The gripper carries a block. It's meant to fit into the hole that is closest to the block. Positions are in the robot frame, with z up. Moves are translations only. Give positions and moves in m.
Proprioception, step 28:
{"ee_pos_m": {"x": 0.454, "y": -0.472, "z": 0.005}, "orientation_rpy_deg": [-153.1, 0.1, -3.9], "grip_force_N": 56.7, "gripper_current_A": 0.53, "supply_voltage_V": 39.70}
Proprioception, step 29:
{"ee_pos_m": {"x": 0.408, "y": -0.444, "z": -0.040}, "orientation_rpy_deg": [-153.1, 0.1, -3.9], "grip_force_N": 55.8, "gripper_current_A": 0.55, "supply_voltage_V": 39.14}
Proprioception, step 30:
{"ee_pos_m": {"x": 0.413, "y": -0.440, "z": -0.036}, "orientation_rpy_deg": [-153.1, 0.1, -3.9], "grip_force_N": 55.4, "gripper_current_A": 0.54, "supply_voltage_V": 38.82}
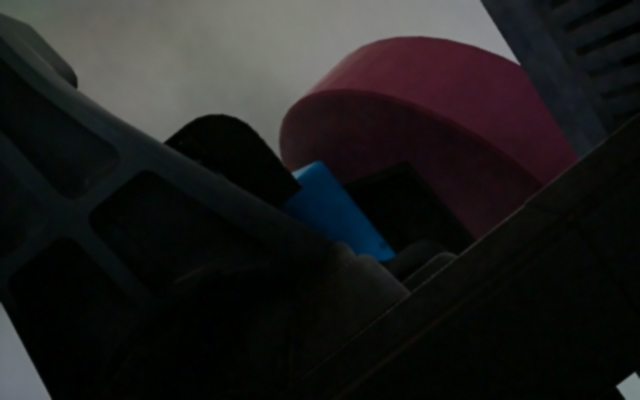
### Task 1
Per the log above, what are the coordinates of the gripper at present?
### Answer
{"x": 0.413, "y": -0.440, "z": -0.036}
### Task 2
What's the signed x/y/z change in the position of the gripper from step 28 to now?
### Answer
{"x": -0.041, "y": 0.032, "z": -0.041}
